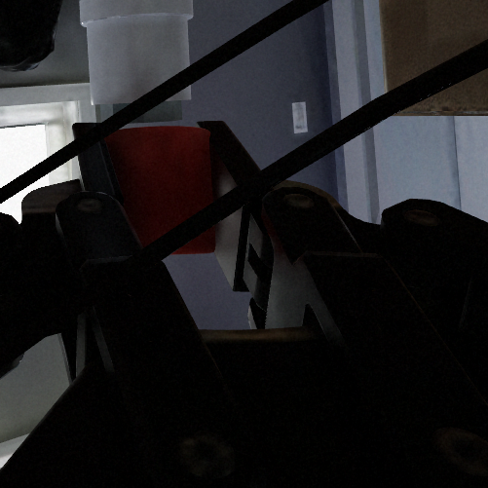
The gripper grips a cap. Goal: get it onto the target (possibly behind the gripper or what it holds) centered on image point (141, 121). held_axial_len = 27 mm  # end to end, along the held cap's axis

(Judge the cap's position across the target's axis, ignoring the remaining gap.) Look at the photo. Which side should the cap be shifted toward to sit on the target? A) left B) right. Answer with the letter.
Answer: A
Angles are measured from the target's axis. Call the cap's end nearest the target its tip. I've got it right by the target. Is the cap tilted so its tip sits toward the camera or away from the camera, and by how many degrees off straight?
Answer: Tip away from the camera, 11.2°
